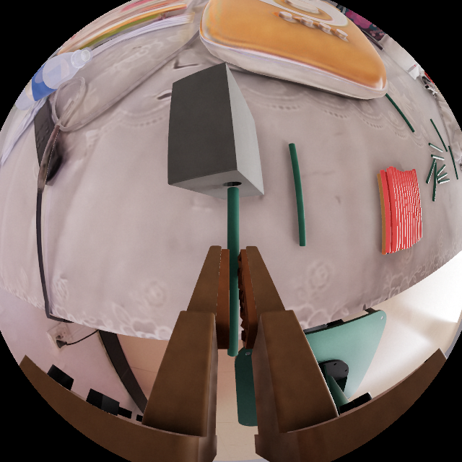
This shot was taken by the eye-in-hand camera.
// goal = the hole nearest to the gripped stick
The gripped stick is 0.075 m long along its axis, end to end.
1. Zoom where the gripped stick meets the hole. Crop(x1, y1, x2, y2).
crop(190, 170, 290, 270)
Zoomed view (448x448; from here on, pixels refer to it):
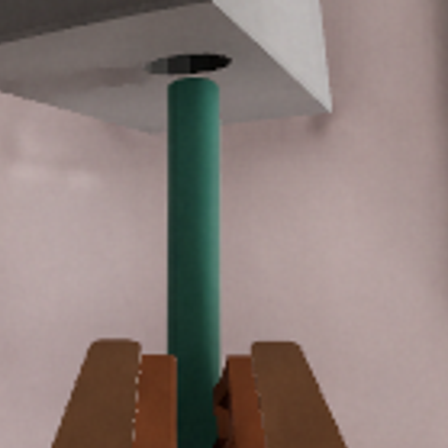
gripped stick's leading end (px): (193, 84)
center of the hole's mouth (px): (187, 64)
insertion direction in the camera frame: [-0.08, -1.00, -0.03]
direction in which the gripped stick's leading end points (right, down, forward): [0.00, -1.00, 0.08]
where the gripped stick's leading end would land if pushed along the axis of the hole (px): (191, 64)

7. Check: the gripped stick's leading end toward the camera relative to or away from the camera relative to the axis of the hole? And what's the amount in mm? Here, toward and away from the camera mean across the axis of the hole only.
0.0 mm

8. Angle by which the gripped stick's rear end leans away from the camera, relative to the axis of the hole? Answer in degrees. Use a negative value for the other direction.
-7

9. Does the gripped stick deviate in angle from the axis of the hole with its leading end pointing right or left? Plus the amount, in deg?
right, 5°
